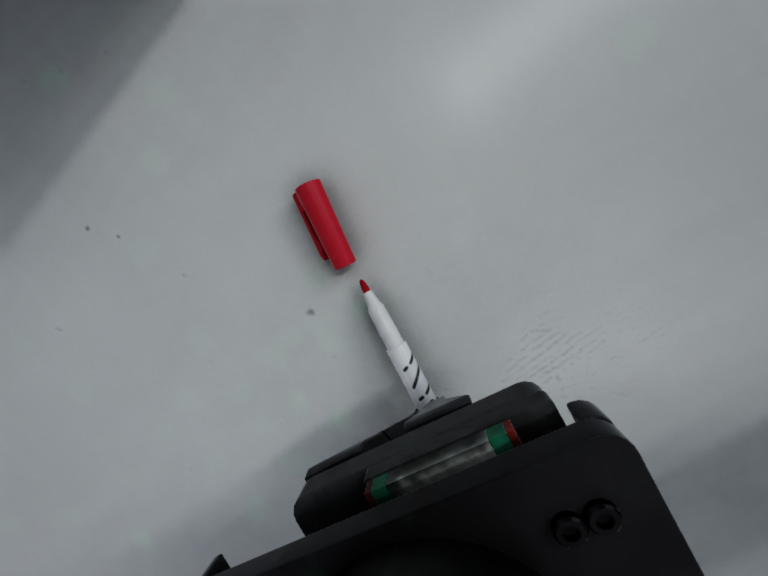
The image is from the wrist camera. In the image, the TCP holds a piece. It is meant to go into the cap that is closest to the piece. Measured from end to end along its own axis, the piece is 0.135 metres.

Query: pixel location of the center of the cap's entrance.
x=345, y=265
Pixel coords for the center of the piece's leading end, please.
x=360, y=279
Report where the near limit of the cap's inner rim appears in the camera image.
x=345, y=266
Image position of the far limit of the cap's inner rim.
x=345, y=264
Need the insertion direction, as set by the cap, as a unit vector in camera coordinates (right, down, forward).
[-0.41, -0.89, -0.17]
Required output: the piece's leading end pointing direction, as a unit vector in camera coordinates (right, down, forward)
[-0.47, -0.88, 0.05]
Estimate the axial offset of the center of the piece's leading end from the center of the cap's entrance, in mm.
9.0 mm
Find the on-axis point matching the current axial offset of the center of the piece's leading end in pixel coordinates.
x=354, y=282
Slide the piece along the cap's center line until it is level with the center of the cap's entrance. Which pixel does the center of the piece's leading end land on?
x=352, y=262
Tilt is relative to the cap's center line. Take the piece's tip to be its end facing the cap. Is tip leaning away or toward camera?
away
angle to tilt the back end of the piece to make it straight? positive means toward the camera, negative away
-13°
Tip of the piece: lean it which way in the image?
Right
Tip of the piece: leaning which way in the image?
Left
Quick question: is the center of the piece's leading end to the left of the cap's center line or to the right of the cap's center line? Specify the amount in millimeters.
Right, 3.4 mm
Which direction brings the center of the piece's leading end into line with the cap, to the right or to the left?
Left
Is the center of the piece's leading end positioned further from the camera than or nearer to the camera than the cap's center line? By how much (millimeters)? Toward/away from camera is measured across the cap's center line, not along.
Hard to tell from this view: somewhere between 7.0 mm nearer and 21.0 mm further. A closer look or another angle would help.
